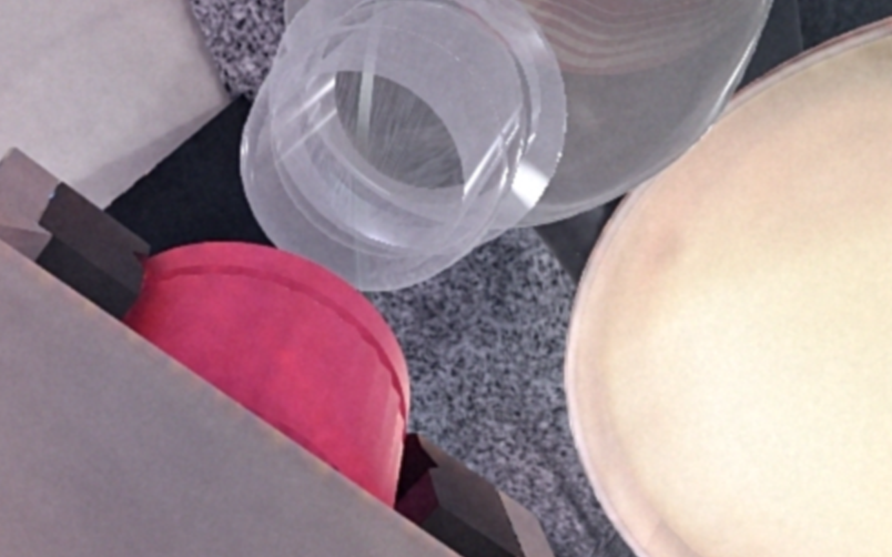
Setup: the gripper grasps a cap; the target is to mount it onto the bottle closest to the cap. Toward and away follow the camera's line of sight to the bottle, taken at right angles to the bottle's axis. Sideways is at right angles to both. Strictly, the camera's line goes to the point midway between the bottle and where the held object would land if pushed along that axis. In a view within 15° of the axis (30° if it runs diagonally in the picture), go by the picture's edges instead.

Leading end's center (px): (241, 387)
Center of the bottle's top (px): (356, 178)
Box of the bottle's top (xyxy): [239, 51, 484, 293]
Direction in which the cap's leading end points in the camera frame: [0.20, -0.60, 0.77]
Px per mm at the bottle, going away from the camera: 9.0
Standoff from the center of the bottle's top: 21 mm
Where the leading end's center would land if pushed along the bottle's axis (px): (321, 286)

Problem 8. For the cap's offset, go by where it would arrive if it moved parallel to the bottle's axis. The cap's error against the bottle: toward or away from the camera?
Away

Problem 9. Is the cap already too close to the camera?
No

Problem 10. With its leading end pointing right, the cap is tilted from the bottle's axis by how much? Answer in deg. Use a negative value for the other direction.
-13

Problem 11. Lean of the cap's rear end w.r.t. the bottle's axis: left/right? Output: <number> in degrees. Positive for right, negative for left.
13
